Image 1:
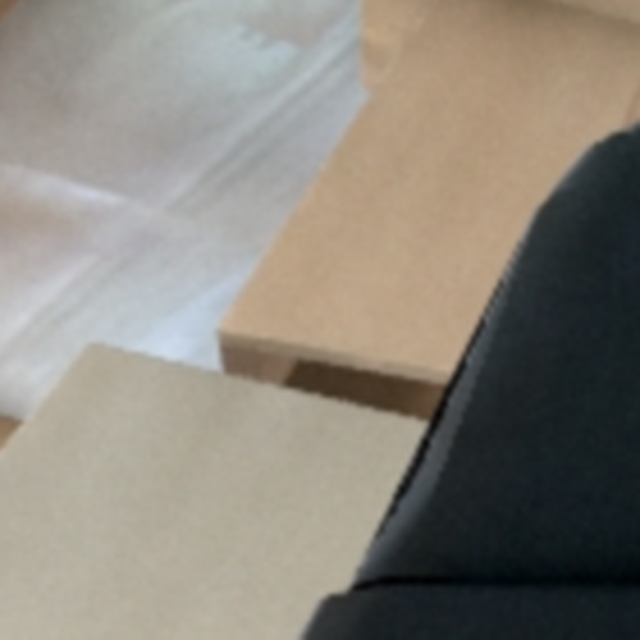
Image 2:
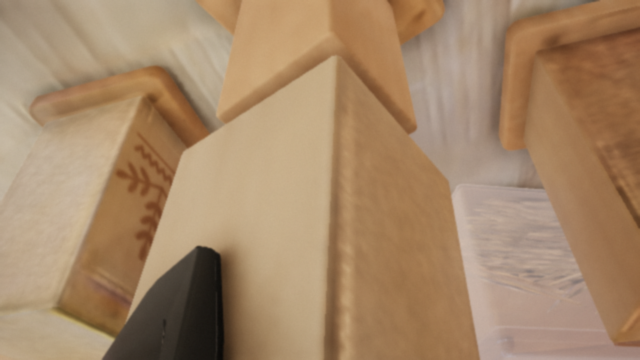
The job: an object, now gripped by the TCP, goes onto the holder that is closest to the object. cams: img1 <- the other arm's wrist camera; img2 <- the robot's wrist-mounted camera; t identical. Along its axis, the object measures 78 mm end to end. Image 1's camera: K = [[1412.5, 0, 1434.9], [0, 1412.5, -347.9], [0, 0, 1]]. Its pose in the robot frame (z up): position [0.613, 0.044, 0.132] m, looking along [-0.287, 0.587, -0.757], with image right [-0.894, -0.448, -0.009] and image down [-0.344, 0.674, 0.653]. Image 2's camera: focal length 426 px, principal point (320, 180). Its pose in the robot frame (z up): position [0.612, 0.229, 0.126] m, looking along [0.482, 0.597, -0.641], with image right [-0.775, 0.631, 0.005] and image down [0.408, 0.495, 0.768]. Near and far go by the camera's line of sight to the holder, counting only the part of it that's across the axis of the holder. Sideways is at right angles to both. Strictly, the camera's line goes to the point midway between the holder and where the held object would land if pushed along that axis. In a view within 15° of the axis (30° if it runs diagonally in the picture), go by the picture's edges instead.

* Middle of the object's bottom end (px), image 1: (289, 450)
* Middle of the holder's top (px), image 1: (359, 402)
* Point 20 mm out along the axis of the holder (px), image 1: (259, 582)
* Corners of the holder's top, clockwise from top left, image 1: (210, 328), (501, 381), (487, 465), (225, 422)
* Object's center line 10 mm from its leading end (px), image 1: (233, 537)
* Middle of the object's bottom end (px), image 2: (318, 167)
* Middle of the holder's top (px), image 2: (318, 124)
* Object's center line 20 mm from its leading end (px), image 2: (312, 247)
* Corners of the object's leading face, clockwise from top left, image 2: (179, 152), (337, 51), (451, 181), (306, 236)
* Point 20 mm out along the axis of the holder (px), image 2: (318, 199)
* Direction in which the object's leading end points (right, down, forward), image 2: [0.05, -0.78, 0.62]
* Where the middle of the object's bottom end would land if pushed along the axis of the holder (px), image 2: (318, 152)
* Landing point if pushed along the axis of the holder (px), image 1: (311, 412)
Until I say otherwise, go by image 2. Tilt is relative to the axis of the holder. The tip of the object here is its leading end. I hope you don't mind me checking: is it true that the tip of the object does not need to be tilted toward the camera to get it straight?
Yes
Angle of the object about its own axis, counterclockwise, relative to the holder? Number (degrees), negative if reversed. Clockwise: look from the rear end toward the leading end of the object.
-1
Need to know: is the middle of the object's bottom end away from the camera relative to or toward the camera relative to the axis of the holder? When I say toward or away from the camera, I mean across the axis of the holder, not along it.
Away
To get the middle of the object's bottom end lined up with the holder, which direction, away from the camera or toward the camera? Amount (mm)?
Toward, 8.7 mm
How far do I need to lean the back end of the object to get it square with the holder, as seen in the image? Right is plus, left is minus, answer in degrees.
3°
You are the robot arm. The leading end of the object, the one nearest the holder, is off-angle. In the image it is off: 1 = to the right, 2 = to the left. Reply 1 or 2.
1
